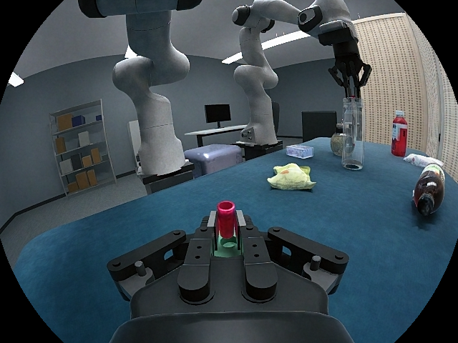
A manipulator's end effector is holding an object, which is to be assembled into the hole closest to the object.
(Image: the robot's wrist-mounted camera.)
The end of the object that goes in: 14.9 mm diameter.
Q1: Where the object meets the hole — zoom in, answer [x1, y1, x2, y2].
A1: [180, 170, 280, 270]
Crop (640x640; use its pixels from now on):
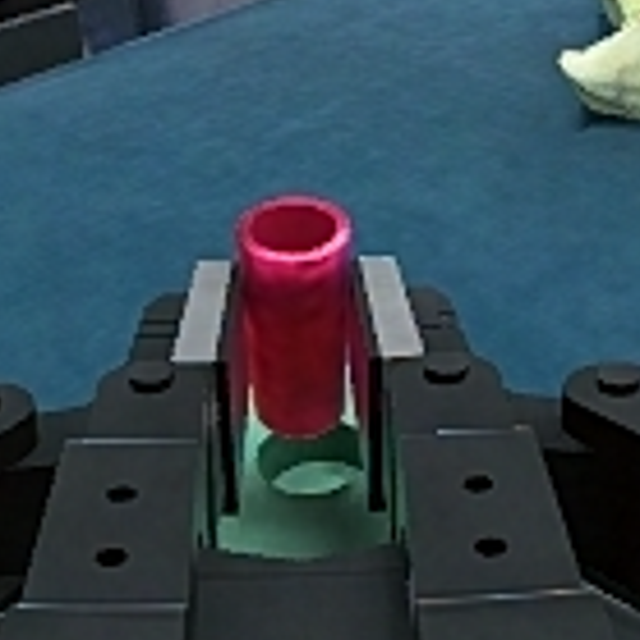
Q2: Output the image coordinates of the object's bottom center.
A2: (299, 408)
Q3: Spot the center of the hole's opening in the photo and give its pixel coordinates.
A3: (312, 454)
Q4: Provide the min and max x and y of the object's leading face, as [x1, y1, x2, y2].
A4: [253, 378, 345, 441]
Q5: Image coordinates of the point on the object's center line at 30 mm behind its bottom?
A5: (294, 259)
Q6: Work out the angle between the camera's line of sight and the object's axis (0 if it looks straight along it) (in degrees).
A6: 45.6°
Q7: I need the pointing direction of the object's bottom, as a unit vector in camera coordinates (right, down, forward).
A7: [0.02, 0.92, 0.38]
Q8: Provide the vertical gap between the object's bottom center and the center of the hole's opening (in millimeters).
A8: 13.9 mm
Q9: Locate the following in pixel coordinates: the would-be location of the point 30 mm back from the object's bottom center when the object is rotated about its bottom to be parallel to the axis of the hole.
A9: (276, 250)
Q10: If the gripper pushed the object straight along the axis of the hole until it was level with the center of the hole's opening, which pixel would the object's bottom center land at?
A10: (309, 471)
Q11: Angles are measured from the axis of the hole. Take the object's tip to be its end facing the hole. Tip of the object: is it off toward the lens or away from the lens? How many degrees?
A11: Away from the lens, 5.5°
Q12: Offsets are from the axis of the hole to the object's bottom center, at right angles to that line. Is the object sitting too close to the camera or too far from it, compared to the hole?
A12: Too close
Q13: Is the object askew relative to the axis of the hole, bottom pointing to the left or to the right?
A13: left
